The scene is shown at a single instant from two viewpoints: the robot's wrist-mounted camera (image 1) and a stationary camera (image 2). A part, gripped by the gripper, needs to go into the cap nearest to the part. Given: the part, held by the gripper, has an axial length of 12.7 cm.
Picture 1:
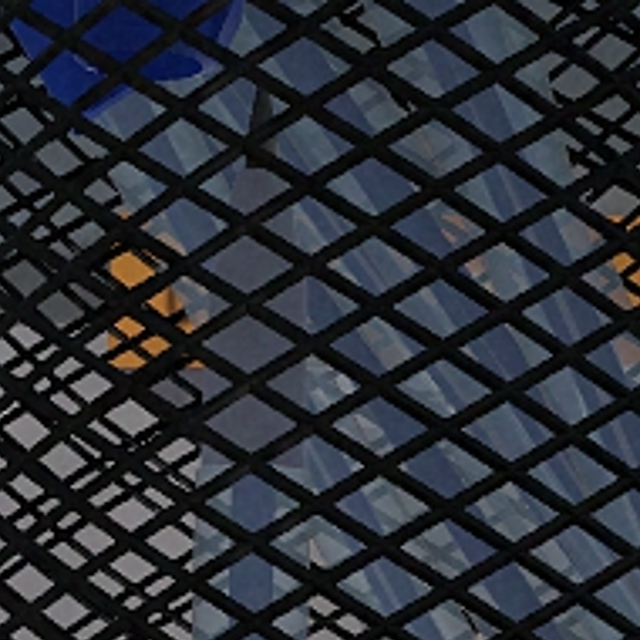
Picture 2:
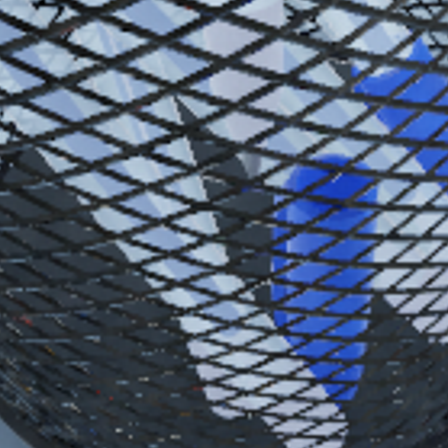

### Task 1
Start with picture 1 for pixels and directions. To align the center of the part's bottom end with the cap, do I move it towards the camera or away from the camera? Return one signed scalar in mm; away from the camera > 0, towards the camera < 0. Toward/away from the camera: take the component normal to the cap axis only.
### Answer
2.2
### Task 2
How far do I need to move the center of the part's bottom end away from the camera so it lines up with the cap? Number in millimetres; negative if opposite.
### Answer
2.2
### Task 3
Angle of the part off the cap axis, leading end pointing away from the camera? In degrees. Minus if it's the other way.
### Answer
0.0
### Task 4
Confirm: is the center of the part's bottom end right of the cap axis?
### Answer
Yes
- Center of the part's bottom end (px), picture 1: x=263, y=79
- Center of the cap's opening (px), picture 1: x=145, y=64
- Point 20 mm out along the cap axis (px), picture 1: x=135, y=374
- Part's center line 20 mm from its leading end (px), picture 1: x=255, y=394
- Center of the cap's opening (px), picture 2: x=333, y=184
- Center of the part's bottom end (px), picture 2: x=254, y=181
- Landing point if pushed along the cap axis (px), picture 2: x=254, y=189
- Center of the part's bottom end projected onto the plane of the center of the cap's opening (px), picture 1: x=263, y=59
